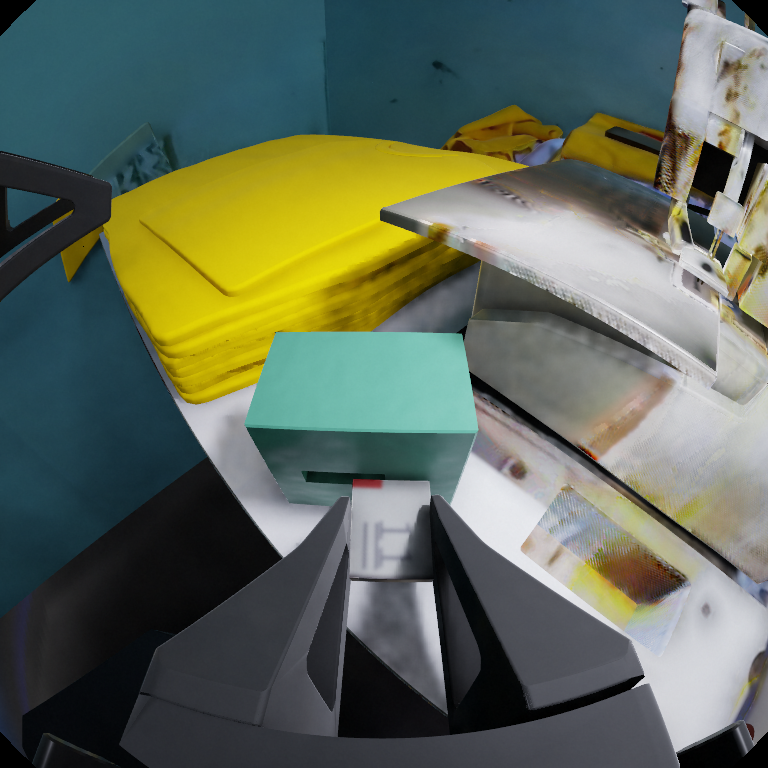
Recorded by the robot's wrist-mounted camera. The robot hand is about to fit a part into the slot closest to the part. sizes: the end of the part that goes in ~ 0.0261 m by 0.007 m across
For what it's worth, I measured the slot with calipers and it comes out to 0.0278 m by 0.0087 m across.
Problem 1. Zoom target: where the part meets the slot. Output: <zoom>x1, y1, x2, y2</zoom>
<zoom>280, 360, 540, 620</zoom>
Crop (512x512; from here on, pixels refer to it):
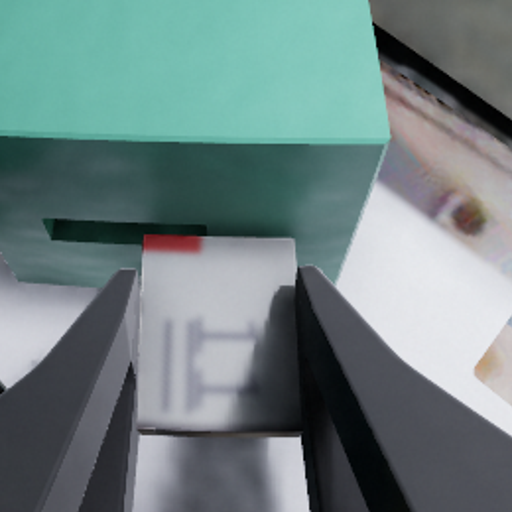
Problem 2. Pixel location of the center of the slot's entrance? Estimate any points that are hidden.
(125, 233)
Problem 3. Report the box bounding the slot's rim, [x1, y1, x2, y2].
[41, 217, 207, 247]
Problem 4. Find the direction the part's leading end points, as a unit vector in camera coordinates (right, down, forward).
[0.03, -0.78, 0.62]
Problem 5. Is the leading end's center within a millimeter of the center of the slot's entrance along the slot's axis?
yes
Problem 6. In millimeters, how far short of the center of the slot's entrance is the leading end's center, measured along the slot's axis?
0 mm
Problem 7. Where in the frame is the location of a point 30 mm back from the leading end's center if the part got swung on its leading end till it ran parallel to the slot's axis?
(213, 415)
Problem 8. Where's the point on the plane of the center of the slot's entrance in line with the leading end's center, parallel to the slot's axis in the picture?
(218, 241)
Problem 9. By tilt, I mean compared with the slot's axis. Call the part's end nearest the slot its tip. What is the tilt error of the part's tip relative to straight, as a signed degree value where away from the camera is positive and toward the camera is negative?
-3°
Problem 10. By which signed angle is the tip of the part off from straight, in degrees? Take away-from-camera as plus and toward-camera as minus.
-3°
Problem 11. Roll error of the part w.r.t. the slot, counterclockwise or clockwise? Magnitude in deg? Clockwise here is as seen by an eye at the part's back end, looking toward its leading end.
clockwise, 1 degree
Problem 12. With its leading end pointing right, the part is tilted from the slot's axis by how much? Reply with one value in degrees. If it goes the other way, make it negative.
0
